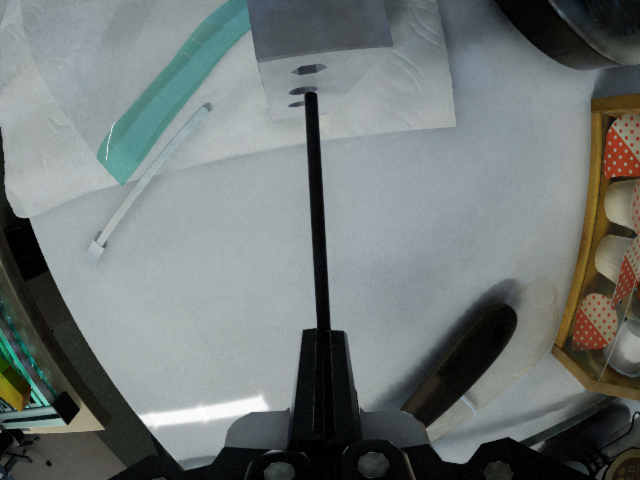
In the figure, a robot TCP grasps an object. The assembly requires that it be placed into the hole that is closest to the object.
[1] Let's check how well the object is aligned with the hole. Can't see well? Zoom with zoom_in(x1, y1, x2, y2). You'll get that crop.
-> zoom_in(220, 30, 400, 210)
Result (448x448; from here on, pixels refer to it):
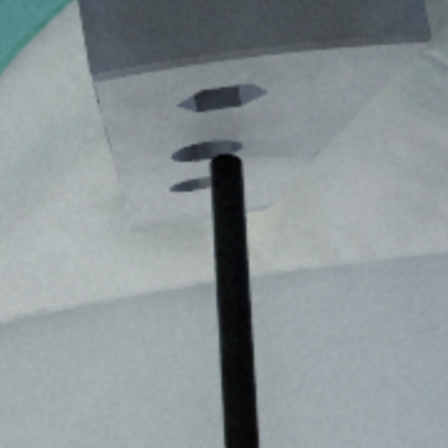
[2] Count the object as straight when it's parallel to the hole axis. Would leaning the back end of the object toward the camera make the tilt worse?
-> Yes
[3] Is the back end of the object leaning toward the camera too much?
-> Yes
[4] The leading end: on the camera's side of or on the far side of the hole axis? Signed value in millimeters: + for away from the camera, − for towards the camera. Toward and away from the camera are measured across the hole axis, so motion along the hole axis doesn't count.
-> 0
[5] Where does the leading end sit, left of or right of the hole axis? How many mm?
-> Right, 2 mm
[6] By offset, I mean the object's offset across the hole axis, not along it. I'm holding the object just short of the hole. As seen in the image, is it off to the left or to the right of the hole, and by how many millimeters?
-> To the right, 2 mm
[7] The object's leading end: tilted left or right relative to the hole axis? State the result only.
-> Right
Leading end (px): x=226, y=163
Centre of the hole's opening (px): x=207, y=150
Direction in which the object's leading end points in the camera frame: [-0.06, -1.00, -0.02]
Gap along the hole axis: 2 mm
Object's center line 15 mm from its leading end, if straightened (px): x=250, y=295
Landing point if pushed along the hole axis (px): x=223, y=148
